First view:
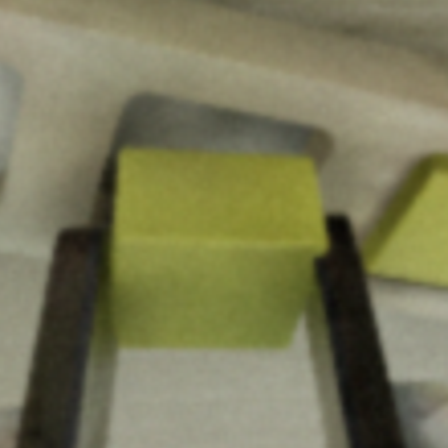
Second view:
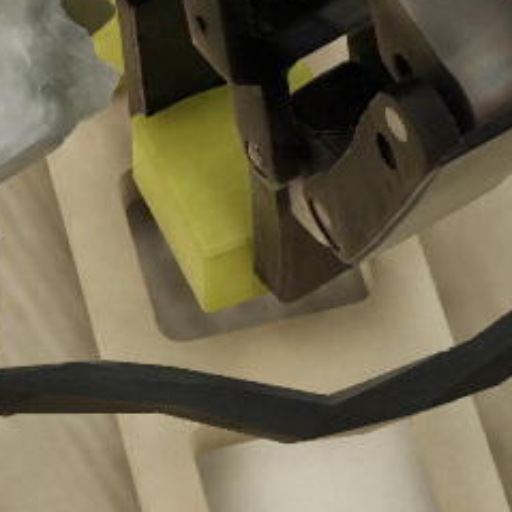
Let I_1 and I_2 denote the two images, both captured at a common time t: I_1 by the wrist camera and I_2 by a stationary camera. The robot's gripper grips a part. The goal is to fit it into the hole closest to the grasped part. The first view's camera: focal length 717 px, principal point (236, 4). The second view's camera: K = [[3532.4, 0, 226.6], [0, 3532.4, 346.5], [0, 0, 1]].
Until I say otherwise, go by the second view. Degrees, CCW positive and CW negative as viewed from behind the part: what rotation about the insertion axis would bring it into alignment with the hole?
-10°

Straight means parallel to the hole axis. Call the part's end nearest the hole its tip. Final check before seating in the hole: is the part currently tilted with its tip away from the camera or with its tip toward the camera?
It is tilted with its tip 3° toward the camera.

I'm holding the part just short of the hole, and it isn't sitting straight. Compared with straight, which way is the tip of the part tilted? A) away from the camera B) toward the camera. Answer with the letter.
B

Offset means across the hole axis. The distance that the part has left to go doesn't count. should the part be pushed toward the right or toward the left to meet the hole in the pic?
toward the left

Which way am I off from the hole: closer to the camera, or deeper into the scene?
Deeper into the scene.

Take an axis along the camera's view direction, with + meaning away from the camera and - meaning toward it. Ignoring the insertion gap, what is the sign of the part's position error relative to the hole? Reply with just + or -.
+

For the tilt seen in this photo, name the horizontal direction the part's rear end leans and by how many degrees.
Right, 2°

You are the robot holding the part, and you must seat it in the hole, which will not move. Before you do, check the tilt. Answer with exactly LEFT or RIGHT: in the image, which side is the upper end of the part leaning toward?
RIGHT
